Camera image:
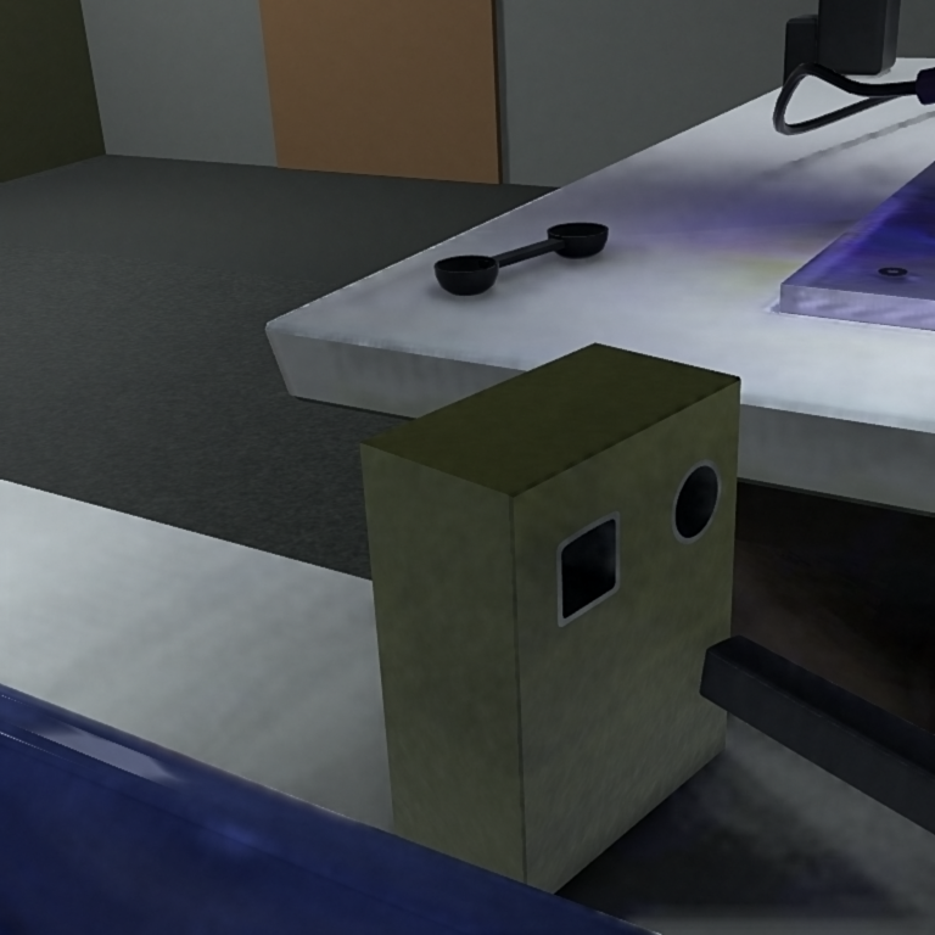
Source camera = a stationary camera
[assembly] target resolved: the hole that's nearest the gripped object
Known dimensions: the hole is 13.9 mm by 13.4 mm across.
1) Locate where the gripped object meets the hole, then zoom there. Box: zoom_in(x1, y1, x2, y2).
zoom_in(430, 370, 880, 820)
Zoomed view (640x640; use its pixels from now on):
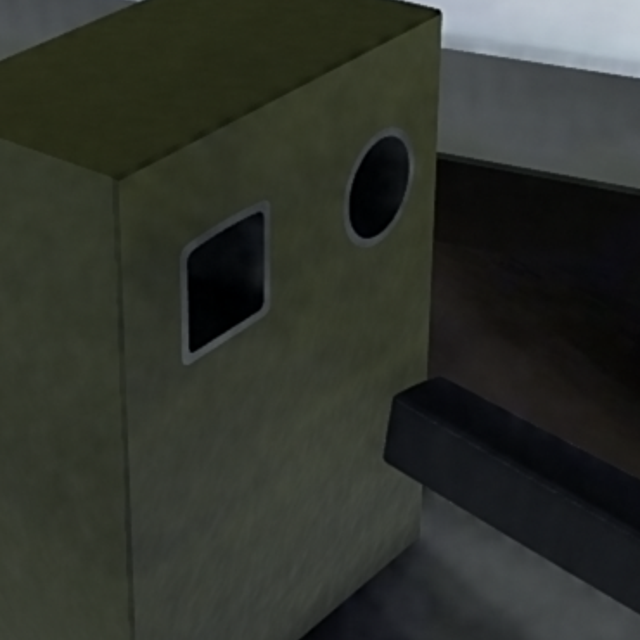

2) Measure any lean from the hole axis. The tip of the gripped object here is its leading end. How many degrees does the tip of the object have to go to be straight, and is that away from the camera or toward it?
3°, toward the camera

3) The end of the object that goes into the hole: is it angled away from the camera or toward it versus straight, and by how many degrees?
Away from the camera, 3°

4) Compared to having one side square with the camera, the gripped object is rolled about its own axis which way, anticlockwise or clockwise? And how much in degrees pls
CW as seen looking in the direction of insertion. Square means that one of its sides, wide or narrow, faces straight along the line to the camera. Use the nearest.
Anticlockwise, 34°

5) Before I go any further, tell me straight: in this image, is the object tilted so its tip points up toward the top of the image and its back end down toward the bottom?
Yes

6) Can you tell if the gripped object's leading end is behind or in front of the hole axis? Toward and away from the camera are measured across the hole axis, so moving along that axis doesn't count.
Behind

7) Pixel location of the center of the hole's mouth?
[226, 280]

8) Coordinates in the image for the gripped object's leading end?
[409, 416]

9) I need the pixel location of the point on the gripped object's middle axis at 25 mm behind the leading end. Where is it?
[611, 526]

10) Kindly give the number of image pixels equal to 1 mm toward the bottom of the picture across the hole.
8.8

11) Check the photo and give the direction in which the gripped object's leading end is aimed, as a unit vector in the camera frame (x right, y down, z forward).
[-0.65, -0.33, 0.68]

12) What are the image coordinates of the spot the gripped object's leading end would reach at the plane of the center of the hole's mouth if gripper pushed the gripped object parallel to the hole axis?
[230, 343]
